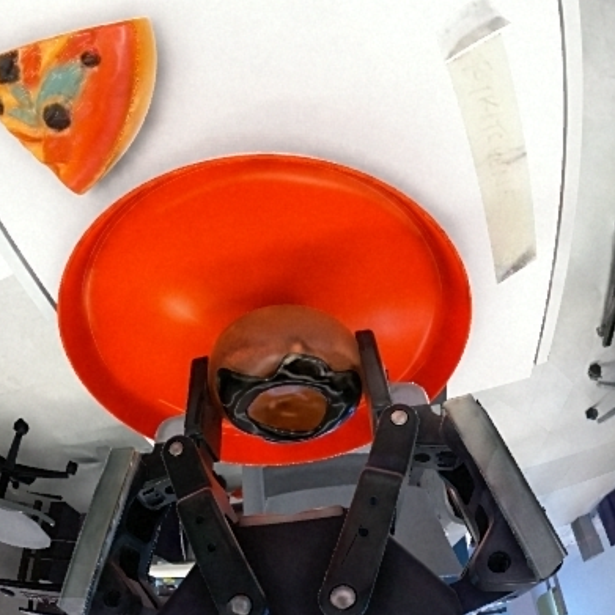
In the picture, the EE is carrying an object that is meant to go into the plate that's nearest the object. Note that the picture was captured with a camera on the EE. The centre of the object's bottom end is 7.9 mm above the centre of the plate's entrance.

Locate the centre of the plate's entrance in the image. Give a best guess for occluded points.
(264, 360)
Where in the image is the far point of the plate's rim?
(271, 464)
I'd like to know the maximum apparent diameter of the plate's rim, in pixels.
405 px
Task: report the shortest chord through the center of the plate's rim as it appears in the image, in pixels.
304 px
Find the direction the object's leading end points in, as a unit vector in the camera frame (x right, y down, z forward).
[-0.06, -0.69, 0.72]
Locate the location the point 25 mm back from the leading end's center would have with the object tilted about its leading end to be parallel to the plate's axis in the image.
(287, 407)
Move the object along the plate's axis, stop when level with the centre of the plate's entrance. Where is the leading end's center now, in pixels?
(284, 344)
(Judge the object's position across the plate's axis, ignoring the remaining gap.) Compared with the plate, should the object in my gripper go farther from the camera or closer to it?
It should go farther from the camera.
